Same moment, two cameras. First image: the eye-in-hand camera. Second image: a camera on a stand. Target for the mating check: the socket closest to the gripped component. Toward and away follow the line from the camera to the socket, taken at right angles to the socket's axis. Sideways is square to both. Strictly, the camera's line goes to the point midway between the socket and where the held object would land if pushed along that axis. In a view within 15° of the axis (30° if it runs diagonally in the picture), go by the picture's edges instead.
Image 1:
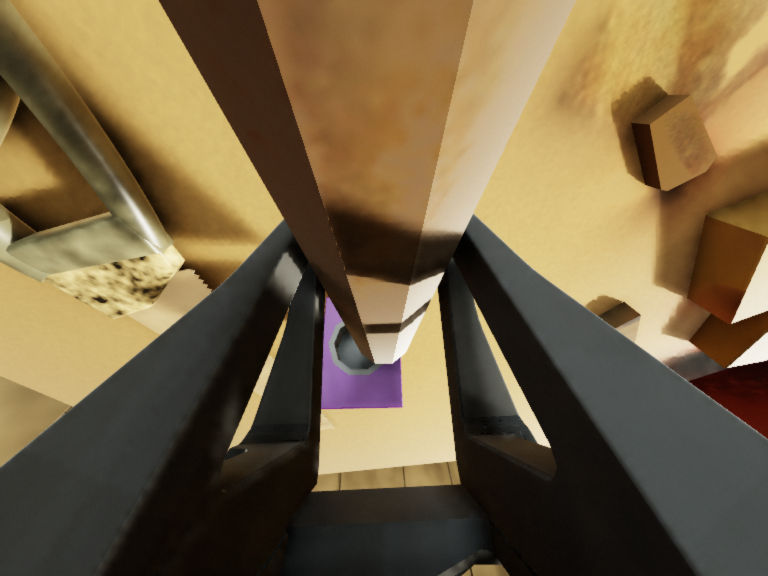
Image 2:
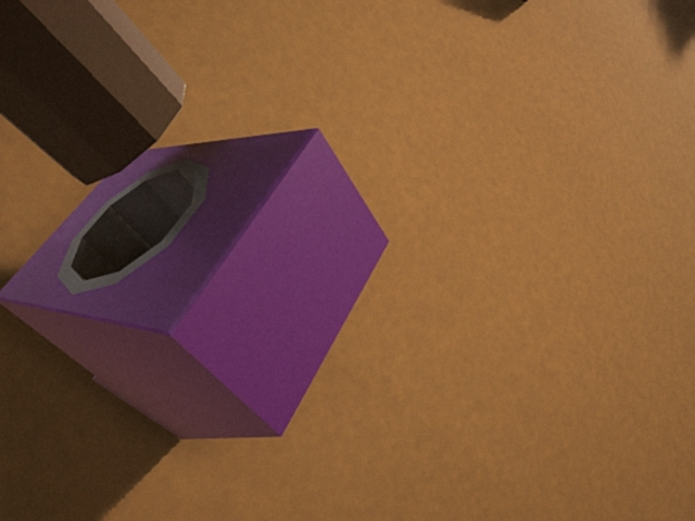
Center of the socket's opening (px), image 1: (360, 343)
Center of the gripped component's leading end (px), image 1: (383, 337)
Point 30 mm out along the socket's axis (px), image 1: (359, 334)
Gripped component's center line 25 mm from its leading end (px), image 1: (382, 328)
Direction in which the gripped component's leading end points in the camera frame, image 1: [0.00, 0.42, 0.91]
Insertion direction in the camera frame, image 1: [-0.08, 0.42, 0.91]
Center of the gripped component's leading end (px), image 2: (130, 131)
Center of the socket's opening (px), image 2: (133, 221)
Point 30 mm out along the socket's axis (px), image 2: (40, 126)
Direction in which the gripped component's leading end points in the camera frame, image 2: [0.50, 0.59, 0.63]
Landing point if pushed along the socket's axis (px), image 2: (169, 176)
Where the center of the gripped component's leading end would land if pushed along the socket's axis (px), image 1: (381, 342)
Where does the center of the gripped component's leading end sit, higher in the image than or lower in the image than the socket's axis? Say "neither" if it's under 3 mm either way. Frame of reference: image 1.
neither
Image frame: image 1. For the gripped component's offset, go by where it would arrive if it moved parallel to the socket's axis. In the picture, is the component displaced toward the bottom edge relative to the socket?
No
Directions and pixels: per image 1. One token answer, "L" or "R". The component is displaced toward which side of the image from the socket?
R
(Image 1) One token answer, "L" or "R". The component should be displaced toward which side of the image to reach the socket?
L
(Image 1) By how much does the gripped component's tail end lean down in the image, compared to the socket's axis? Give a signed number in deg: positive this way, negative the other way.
0
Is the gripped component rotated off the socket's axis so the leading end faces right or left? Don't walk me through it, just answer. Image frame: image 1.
Right
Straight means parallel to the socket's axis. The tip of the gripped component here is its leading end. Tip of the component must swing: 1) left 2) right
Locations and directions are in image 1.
1
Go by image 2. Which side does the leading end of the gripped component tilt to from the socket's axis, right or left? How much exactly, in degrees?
4 deg right
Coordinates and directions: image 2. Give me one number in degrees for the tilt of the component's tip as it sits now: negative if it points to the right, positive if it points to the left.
-4°
